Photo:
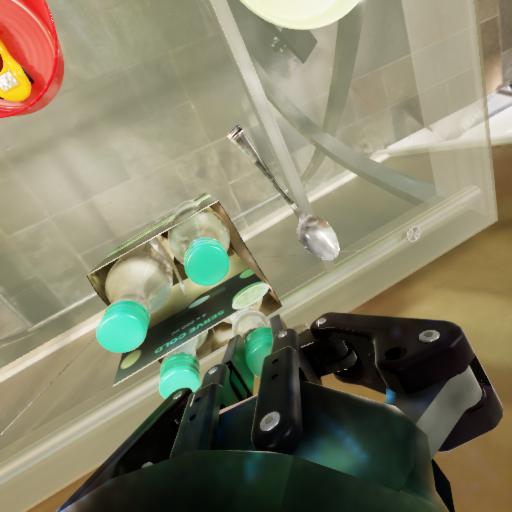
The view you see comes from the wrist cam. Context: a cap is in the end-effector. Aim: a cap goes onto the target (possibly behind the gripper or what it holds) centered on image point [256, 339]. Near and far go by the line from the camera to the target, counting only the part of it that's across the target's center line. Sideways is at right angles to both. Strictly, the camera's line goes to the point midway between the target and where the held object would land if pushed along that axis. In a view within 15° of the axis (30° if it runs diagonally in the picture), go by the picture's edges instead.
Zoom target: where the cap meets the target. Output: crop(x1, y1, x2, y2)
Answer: crop(210, 300, 310, 400)
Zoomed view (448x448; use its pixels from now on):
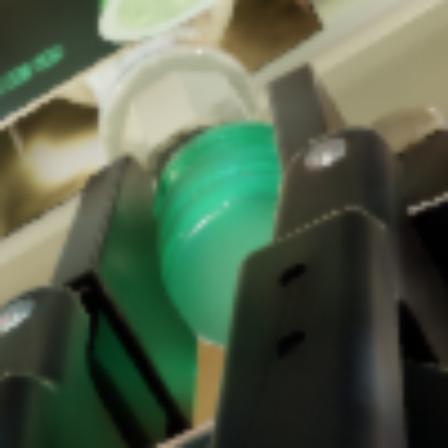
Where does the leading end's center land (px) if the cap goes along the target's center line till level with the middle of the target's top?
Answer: [232, 177]
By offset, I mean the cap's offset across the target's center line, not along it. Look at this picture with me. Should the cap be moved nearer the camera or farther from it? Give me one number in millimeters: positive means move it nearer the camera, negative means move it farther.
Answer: +2.1 mm
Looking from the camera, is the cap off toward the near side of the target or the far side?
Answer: Far side
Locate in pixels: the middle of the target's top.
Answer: [206, 177]
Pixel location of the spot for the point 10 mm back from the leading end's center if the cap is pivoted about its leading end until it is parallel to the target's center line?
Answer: [264, 241]
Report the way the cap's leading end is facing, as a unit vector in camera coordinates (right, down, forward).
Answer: [-0.09, -0.28, 0.96]
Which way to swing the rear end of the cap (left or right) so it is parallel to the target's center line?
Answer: right
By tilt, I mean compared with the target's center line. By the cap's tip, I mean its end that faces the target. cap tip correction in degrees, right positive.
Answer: -9
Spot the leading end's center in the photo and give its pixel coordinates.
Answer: [242, 198]
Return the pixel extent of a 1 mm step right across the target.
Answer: 6.9
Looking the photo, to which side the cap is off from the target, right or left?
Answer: Right
